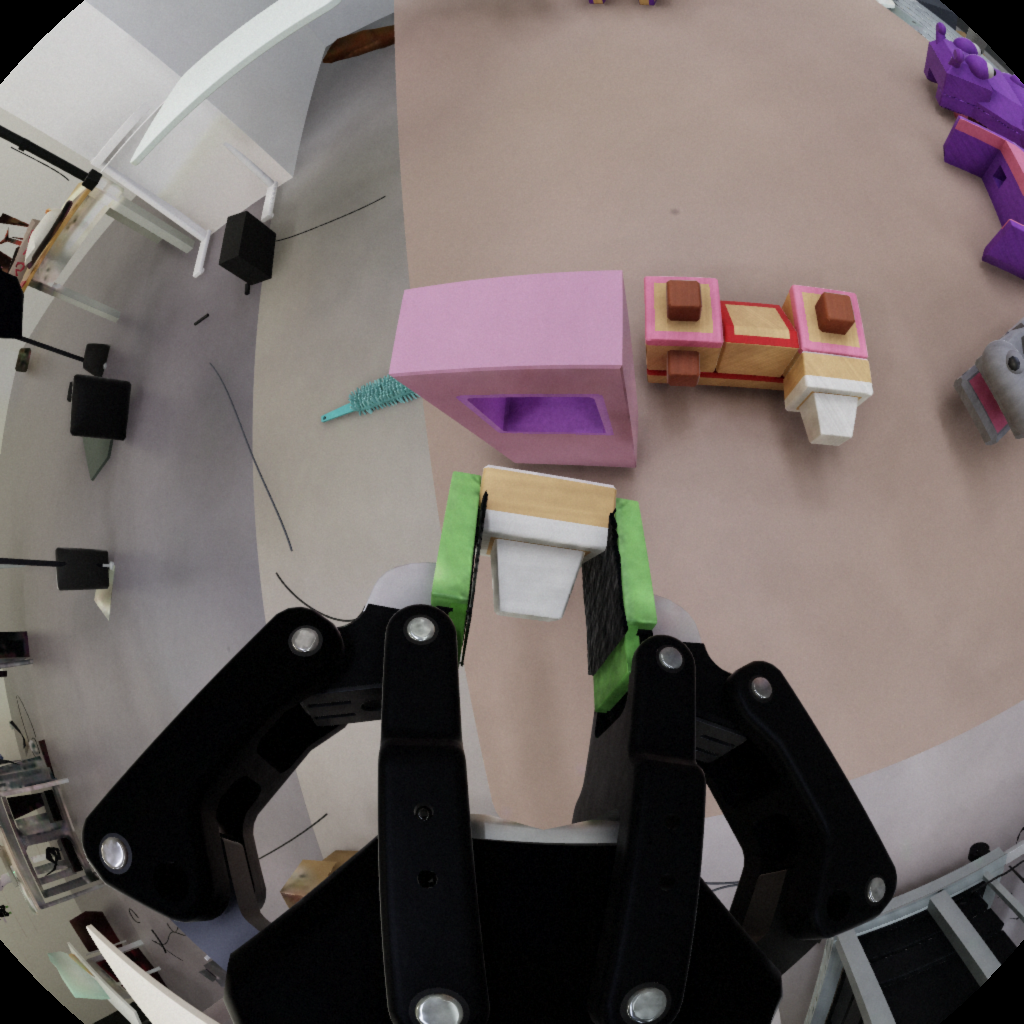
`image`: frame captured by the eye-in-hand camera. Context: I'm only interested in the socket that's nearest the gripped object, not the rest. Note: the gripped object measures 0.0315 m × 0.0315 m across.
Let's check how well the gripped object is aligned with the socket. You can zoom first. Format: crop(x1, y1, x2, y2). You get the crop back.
crop(360, 290, 780, 710)
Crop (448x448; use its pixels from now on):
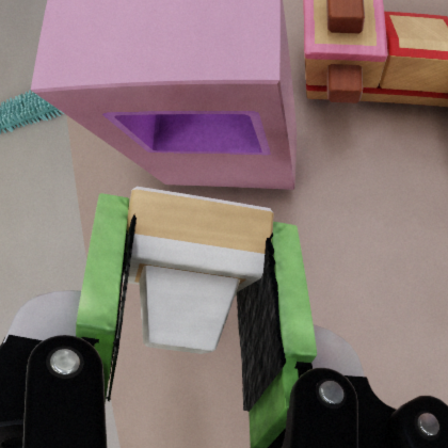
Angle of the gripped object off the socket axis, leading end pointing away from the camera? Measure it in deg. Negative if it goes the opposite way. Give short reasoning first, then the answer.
If it were straight, the gripped object would be seen about 83° from end-on
It's seen about 72° from end-on
Its back end leans 83 - 72 = 11° closer to the camera, so its leading end points farther from the camera
Answer: 11
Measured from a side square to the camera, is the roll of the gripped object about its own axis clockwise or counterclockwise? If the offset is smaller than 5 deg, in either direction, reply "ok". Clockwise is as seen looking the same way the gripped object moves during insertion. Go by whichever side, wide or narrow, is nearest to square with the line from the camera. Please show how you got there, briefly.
Across its leading end, its midline runs from (129, 207) to (255, 227)
Square to the camera, that would run from (129, 209) to (257, 225)
So it's rolled about 7° clockwise
Answer: Clockwise
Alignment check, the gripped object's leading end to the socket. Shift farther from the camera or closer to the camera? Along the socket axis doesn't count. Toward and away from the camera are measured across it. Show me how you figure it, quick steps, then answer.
Leading end at (193, 217), socket at (194, 135)
Gap along the axis ≈ 27.2 mm
Pushed straight in, it lands at (201, 111)
Its miss has a component of 23.8 px closer to the camera
Scale that way ≈ 1.11 px/mm
Offset = 23.8 / 1.11 = 21.4 mm
Answer: Farther
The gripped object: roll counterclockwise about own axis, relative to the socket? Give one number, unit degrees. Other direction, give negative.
-21
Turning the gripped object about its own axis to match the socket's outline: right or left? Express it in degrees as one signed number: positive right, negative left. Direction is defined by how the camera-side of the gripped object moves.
-21
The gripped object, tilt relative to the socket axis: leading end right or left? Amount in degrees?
2 deg right
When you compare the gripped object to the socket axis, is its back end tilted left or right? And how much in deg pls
2 deg left
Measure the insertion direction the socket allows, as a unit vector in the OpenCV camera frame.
[0.09, -0.99, 0.08]
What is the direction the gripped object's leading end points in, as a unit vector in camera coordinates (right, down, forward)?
[0.13, -0.95, 0.27]
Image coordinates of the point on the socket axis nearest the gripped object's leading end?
(187, 226)
